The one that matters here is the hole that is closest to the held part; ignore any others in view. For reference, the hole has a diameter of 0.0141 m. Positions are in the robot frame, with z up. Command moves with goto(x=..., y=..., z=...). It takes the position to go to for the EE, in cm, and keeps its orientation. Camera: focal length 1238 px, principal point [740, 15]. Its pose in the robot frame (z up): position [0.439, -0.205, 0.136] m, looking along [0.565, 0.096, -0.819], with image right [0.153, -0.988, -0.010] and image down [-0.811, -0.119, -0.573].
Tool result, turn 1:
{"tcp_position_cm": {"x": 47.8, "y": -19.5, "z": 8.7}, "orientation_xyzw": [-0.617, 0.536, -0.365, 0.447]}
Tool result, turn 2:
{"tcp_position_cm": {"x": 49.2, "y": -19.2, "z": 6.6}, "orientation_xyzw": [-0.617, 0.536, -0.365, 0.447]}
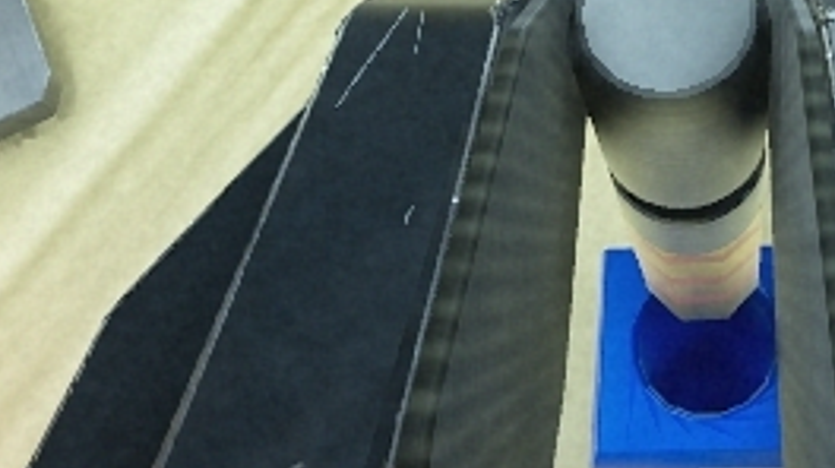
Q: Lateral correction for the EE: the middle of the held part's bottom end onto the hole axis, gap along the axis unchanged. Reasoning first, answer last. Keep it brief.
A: Now at {"x": 49.2, "y": -19.2, "z": 6.6}
Move by {"x": -0.7, "y": -0.1, "z": 0.0}
x: 49.2 - 0.7 = 48.5
y: -19.2 - 0.1 = -19.3
z: 6.6 + 0.0 = 6.6
=> goto(x=48.5, y=-19.3, z=6.6)
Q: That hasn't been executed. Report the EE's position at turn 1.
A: {"x": 47.8, "y": -19.5, "z": 8.7}
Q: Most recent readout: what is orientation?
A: [-0.617, 0.536, -0.365, 0.447]
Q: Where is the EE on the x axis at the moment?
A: 49.2 cm
